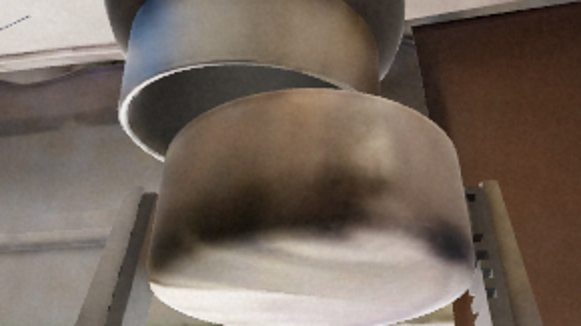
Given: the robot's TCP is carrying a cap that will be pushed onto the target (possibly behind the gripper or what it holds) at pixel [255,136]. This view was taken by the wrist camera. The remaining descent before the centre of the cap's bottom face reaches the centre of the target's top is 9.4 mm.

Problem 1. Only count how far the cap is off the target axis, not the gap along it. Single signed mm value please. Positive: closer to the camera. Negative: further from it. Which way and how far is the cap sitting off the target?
-5.4
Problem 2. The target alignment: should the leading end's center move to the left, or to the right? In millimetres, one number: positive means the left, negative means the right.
14.0
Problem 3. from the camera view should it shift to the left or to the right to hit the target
to the left
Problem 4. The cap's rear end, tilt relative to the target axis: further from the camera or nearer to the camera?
Nearer
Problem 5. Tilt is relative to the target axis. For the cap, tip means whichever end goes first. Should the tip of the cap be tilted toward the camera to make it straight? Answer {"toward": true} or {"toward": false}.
{"toward": true}
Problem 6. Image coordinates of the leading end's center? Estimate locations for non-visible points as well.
[314, 183]
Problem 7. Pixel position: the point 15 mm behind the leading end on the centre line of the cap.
[314, 241]
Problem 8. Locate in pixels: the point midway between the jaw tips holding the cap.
[314, 202]
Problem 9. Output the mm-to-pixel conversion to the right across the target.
4.4
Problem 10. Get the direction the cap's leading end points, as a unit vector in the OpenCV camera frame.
[-0.04, -0.86, 0.51]
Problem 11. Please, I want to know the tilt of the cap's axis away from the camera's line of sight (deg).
59
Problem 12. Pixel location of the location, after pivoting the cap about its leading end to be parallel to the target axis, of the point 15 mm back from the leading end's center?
[314, 244]
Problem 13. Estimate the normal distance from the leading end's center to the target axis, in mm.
15.0
